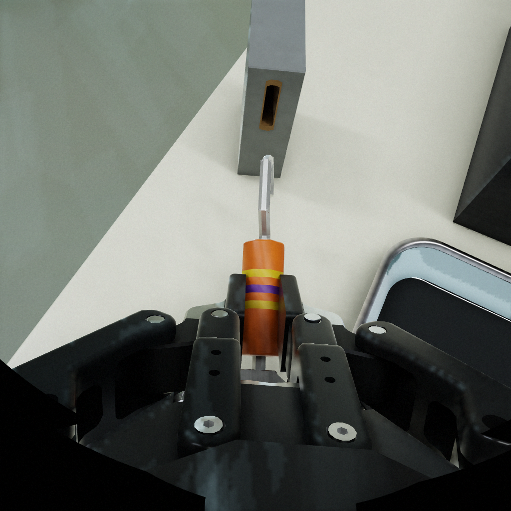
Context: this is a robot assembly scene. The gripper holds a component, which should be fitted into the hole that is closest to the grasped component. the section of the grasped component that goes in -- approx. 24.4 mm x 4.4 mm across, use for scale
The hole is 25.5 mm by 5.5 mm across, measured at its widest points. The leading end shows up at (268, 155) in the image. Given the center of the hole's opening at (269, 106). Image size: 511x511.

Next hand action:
Swing the component's back end 12° toward the viewer, pivoting on its leading end. Roll it 9° clockwise, as seen from its back end. Then guide it straight in.

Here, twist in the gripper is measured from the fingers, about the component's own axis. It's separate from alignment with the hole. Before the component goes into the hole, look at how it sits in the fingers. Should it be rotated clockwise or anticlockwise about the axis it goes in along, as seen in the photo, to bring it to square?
It should be rotated clockwise.

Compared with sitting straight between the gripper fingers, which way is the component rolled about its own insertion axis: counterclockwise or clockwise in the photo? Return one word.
counterclockwise
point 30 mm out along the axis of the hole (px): (268, 162)
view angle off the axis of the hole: 47°
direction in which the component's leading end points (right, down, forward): [0.05, -0.97, 0.24]

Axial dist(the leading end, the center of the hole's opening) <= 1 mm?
no
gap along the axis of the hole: 27 mm
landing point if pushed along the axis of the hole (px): (269, 106)
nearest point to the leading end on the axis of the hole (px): (268, 155)
